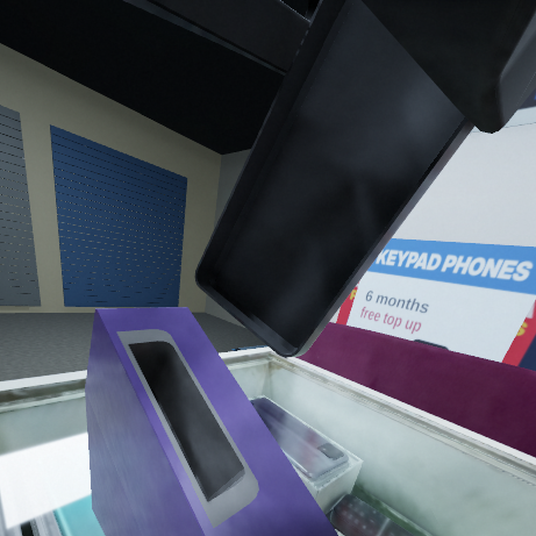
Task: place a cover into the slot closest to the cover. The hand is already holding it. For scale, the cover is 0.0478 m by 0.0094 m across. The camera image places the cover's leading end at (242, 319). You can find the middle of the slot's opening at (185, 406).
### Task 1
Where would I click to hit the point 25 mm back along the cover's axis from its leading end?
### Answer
(284, 248)
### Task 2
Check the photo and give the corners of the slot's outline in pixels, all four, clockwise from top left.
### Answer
(127, 344), (169, 339), (249, 476), (207, 502)
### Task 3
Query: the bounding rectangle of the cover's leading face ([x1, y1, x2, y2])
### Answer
[193, 282, 297, 361]
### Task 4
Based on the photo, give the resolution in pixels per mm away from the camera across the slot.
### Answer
2.7
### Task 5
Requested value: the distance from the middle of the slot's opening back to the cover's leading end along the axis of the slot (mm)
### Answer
17.9
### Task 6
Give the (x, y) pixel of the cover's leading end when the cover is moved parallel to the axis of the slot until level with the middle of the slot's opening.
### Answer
(221, 354)
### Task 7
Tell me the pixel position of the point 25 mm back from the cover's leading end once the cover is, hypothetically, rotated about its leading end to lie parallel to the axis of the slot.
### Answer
(283, 252)
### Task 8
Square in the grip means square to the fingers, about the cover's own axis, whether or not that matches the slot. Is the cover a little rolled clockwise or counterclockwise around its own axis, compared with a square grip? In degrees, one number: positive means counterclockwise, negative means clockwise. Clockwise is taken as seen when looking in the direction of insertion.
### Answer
+6
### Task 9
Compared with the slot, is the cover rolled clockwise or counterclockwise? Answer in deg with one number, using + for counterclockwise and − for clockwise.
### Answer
+6
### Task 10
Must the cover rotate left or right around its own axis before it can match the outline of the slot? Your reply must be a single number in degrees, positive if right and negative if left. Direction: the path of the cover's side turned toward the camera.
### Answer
-6
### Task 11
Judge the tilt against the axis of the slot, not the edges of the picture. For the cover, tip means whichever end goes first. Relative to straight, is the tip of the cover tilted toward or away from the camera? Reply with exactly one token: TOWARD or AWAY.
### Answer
TOWARD
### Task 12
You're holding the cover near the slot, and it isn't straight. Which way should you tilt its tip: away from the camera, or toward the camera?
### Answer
away
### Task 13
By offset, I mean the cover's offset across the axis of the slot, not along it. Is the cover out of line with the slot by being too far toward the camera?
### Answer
No
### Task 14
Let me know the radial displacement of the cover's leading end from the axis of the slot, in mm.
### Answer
29.7
